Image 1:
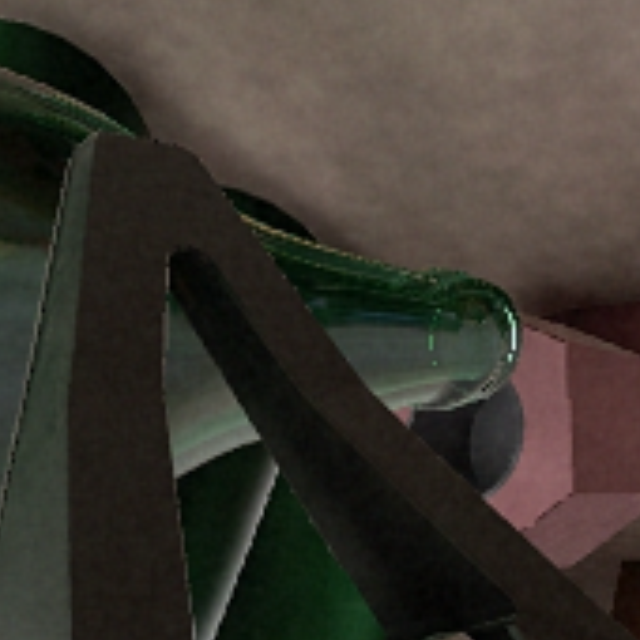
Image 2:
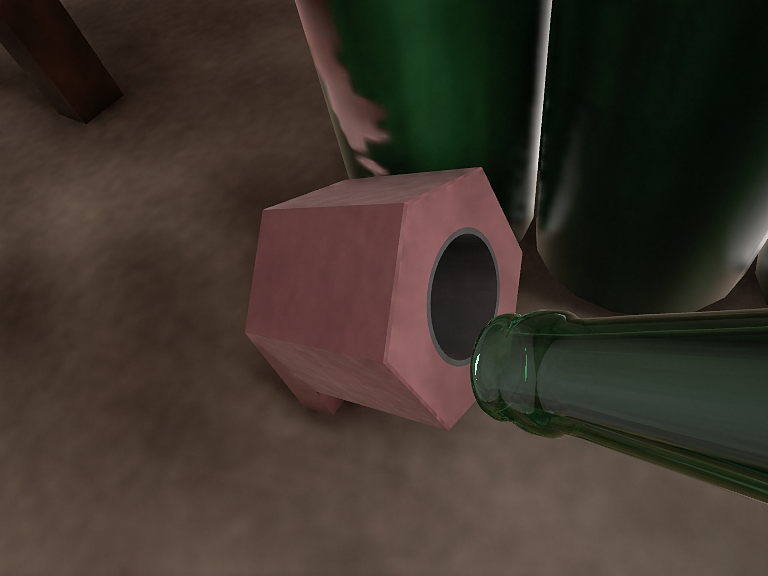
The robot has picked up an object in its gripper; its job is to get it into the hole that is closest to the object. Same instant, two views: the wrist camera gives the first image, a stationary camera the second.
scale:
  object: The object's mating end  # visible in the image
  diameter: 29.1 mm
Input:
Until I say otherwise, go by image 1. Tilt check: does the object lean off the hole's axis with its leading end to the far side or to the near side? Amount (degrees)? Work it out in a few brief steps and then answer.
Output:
Leading end at (474, 339)
50 mm back along its center line: (316, 336)
If it were straight, that would be at (308, 298)
The difference has a component of 14.0 px to the near side
At about 3.76 px/mm, that's 14.0 / 3.76 = 3.7 mm
Its tail end leans asin(3.7 / 50) = 4° that way, so its leading end points to the far side
Answer: Far side, 4 deg
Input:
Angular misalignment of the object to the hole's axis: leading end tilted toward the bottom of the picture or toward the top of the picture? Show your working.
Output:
Leading end at (474, 339)
50 mm back along its center line: (316, 336)
If it were straight, that would be at (308, 298)
The difference has a component of 36.2 px toward the bottom of the picture
At about 5.58 px/mm, that's 36.2 / 5.58 = 6.5 mm
Its tail end leans asin(6.5 / 50) = 7° that way, so its leading end points toward the top of the picture
Answer: Up
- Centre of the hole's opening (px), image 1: (461, 433)
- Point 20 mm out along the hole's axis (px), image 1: (402, 427)
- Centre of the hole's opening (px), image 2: (467, 297)
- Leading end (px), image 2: (499, 365)
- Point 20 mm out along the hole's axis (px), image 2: (549, 304)
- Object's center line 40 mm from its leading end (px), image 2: (674, 390)
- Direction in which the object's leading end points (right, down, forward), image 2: [-0.67, -0.01, 0.74]
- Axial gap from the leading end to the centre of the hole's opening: 3.6 mm
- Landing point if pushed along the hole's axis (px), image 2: (486, 363)
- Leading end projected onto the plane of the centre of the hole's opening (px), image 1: (484, 341)
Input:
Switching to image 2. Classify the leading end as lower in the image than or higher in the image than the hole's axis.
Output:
Lower
